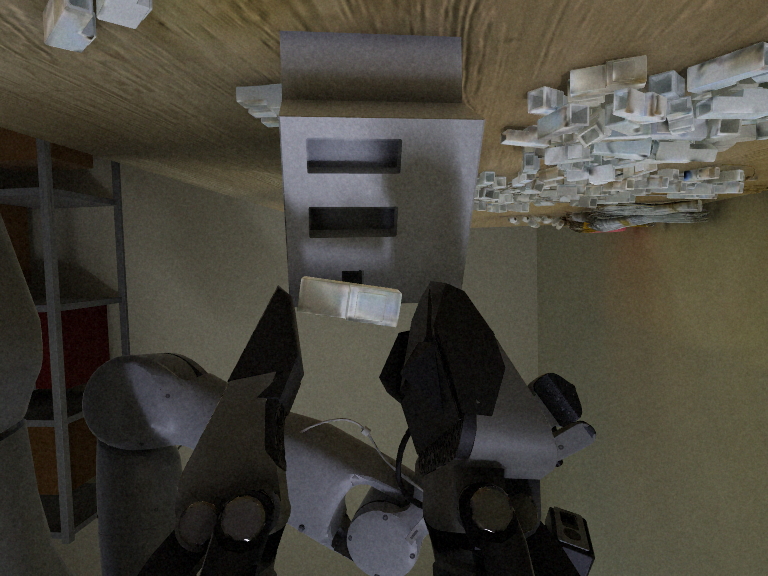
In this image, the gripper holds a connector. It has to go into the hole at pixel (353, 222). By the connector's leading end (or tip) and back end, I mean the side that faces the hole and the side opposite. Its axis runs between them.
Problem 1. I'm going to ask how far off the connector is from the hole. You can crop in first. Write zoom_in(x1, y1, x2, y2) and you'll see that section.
zoom_in(240, 190, 450, 400)
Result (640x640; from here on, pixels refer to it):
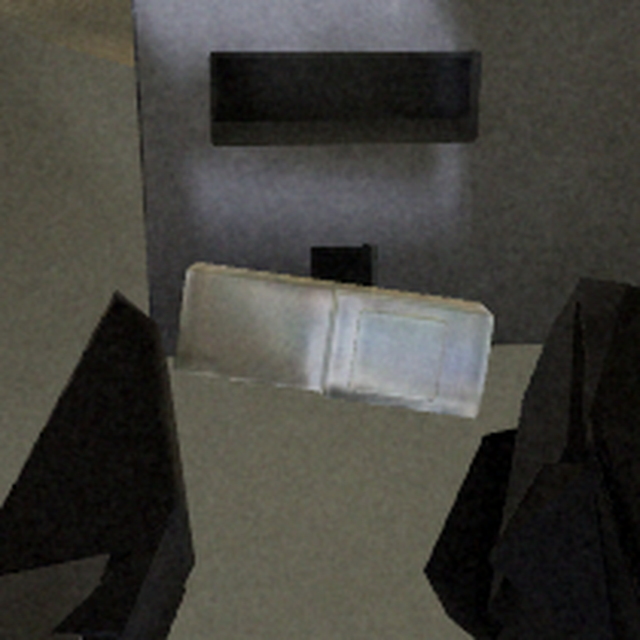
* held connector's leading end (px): [332, 332]
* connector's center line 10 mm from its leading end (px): [333, 346]
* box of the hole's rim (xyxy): [208, 50, 482, 146]
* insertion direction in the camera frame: [-0.14, -0.50, 0.86]
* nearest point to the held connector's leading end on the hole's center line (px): [371, 214]
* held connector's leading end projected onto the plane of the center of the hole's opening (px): [313, 204]

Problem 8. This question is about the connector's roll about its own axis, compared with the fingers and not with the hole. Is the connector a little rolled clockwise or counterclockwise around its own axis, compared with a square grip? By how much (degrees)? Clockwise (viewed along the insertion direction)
clockwise, 8 degrees

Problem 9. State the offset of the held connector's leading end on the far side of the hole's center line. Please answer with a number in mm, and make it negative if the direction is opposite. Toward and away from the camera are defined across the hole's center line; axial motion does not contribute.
+11

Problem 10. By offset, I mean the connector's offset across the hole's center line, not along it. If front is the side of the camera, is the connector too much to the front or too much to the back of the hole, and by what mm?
Too much to the back, 11 mm.

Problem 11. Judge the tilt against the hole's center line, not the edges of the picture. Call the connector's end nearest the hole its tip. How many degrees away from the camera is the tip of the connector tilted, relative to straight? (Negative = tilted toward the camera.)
25°

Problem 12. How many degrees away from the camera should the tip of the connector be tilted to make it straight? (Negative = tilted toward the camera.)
-25°

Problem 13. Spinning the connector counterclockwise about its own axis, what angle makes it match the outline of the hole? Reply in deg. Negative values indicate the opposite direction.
+9

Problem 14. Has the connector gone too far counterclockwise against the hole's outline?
No
